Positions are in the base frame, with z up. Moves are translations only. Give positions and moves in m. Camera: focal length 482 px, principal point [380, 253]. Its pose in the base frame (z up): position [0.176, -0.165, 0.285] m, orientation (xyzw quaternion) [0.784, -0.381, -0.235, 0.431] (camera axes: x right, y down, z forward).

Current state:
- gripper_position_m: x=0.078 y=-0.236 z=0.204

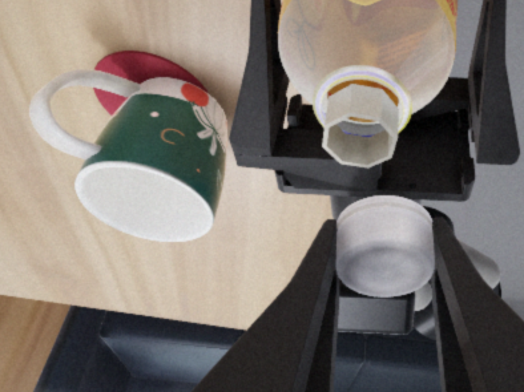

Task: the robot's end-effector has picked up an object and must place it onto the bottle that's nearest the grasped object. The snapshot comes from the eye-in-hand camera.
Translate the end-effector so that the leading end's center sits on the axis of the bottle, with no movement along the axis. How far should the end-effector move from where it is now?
x=0.005 y=0.015 z=0.000
